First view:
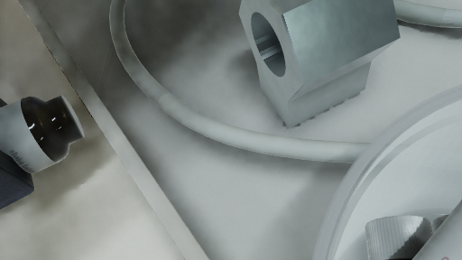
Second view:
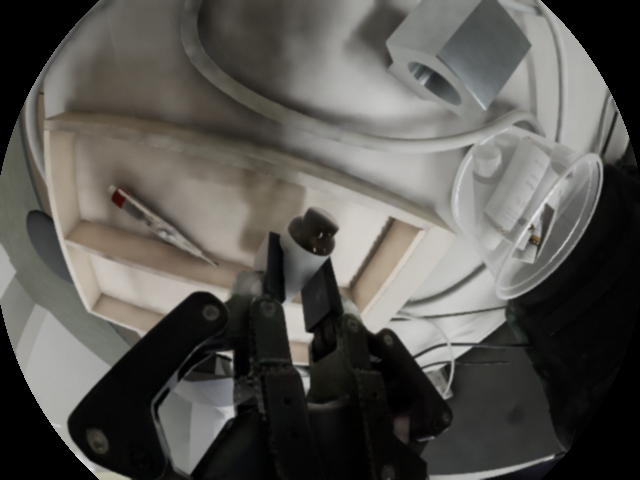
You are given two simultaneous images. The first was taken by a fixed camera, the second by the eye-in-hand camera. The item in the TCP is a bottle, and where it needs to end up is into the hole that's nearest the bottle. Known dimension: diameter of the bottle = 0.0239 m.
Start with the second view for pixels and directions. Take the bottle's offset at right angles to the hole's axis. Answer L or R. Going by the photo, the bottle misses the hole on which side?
L
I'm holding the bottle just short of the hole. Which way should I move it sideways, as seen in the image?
Right.
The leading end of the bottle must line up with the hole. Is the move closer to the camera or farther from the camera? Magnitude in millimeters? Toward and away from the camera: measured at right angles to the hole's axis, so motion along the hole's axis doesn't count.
6 mm farther
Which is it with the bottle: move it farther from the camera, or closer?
Move it farther from the camera, 6 mm.
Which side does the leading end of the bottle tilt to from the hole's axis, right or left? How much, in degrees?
1° left
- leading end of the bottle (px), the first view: (72, 116)
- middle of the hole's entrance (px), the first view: (267, 45)
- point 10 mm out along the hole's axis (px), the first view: (244, 56)
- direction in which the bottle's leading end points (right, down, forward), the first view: [0.88, -0.43, 0.17]
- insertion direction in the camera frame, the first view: [0.89, -0.44, 0.15]
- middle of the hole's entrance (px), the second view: (434, 83)
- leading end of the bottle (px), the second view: (324, 218)
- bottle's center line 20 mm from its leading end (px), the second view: (301, 249)
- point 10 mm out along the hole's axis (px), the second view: (420, 101)
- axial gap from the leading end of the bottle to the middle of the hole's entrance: 73 mm
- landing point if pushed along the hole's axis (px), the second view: (433, 77)
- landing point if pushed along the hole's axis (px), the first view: (261, 29)
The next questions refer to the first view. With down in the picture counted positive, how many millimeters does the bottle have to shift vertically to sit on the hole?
6 mm
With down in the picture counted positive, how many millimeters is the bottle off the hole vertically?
-6 mm
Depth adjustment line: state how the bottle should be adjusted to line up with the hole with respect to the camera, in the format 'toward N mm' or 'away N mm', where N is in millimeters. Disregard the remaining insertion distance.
away 1 mm
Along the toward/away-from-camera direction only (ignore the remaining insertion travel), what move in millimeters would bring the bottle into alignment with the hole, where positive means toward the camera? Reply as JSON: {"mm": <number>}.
{"mm": -1}
